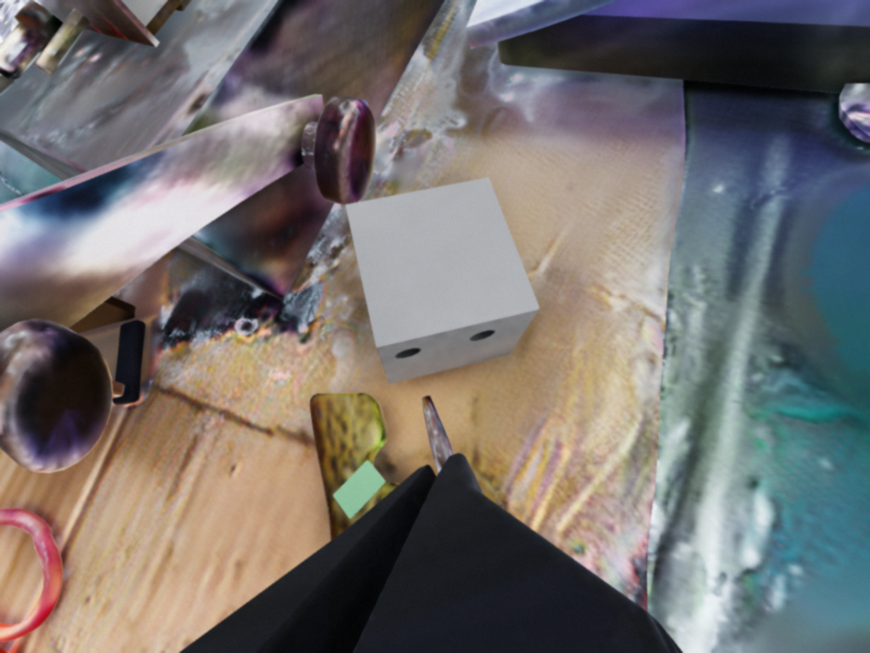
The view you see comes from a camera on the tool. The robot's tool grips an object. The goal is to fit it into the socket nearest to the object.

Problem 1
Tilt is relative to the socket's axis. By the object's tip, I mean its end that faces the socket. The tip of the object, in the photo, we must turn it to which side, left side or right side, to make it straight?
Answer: right

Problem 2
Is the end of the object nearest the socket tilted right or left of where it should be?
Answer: left

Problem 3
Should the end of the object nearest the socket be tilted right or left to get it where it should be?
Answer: right

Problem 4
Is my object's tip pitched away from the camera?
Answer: Yes.

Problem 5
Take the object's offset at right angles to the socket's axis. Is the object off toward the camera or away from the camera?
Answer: toward the camera

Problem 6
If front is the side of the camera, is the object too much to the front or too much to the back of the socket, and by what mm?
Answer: Too much to the front, 2.0 mm.

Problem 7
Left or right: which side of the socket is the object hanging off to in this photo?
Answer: right

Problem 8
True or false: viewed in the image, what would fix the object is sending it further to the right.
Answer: False
